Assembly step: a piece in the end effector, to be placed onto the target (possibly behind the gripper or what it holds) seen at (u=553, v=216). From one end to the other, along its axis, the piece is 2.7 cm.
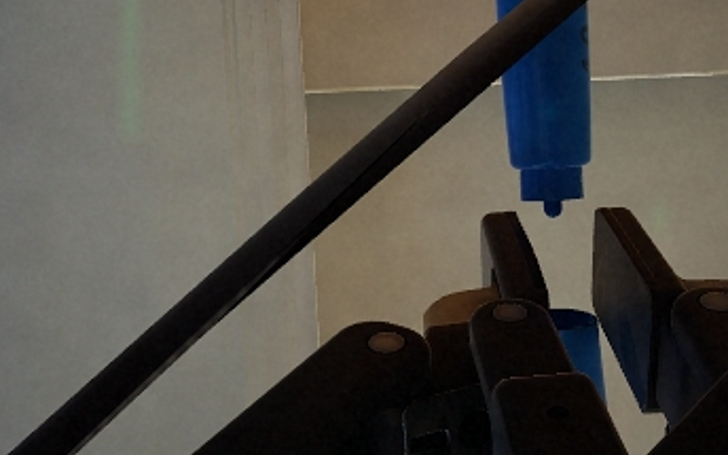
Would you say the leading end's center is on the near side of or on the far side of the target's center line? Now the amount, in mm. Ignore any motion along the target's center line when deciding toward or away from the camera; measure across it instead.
Unclear from this view: probably between 24.0 mm to the near side and 2.0 mm to the near side. A closer look or another angle would help.

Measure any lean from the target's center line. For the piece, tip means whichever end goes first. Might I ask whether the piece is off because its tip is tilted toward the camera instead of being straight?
Yes

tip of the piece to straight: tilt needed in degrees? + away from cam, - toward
+5°
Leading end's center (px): [558, 317]
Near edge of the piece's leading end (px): [559, 329]
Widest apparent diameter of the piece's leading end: 78 px
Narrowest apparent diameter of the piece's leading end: 22 px
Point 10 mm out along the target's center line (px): [556, 266]
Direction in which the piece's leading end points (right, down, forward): [-0.05, -0.99, -0.12]
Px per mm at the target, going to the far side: 0.4
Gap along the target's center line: 18.8 mm
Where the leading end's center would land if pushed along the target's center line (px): [553, 219]
